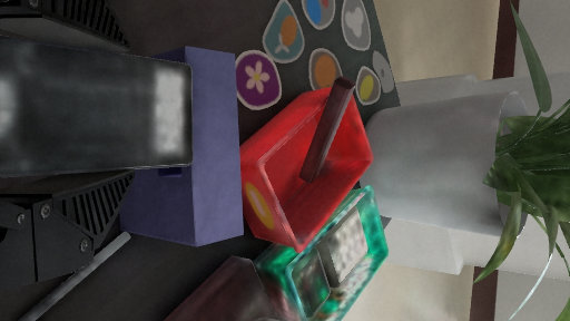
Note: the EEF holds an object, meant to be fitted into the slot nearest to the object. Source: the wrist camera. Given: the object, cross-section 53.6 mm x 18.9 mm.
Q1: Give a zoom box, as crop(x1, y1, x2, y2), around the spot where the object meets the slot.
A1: crop(0, 0, 320, 320)
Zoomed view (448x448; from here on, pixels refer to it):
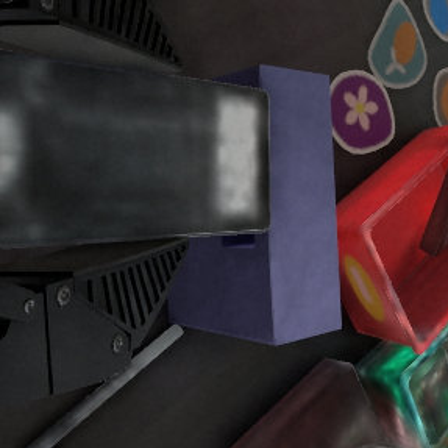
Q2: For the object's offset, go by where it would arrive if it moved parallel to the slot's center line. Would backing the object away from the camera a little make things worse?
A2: No
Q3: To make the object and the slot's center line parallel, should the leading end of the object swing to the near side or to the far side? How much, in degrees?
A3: 0 degrees
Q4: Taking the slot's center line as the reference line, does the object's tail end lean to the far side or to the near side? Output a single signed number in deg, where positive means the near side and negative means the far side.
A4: 0
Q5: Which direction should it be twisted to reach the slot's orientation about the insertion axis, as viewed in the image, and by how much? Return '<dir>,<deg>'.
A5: counterclockwise,5
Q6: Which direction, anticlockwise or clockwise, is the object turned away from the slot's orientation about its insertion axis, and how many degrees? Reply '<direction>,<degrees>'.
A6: clockwise,5
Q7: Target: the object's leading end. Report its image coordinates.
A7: (258, 161)
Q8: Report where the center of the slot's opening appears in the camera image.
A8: (234, 177)
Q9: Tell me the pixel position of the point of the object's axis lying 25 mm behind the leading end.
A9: (199, 158)
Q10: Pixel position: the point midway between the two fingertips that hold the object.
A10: (149, 155)
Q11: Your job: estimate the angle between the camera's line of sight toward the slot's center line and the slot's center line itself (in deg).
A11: 57
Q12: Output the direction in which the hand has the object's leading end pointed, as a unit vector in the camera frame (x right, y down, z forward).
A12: [0.66, -0.04, 0.75]
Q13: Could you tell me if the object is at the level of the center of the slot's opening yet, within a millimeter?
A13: no
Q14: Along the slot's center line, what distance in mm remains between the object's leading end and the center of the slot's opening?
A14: 5.2 mm
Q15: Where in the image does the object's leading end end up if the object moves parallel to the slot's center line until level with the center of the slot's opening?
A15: (269, 161)
